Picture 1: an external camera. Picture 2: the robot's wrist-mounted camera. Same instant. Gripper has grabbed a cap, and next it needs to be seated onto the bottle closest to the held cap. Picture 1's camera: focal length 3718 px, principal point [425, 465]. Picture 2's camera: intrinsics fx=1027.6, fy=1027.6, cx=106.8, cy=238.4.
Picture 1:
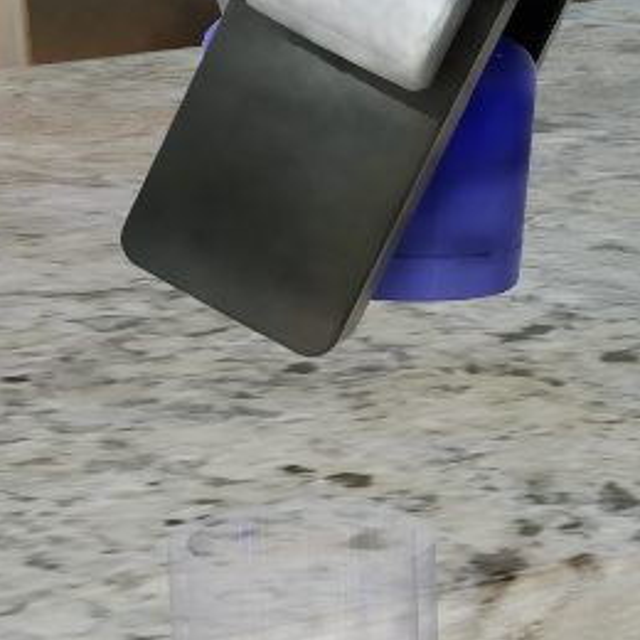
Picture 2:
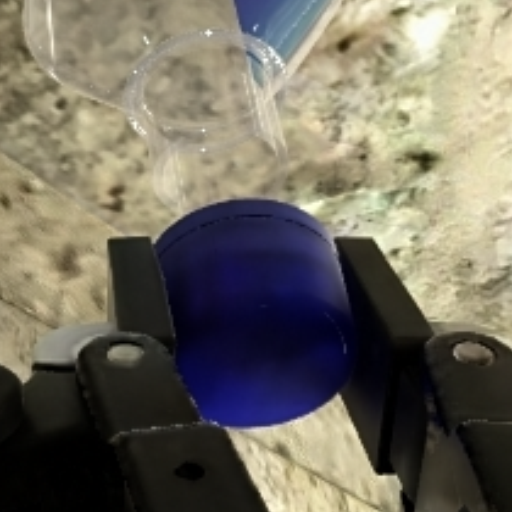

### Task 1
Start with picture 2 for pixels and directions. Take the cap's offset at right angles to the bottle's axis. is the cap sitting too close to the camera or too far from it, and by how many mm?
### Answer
too close to the camera, 5.5 mm
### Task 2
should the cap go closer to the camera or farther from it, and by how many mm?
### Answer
farther from the camera, 5.5 mm
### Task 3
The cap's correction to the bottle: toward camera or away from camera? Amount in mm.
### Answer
Away from camera, 5.5 mm.
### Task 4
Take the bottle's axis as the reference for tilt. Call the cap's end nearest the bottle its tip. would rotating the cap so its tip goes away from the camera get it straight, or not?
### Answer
no
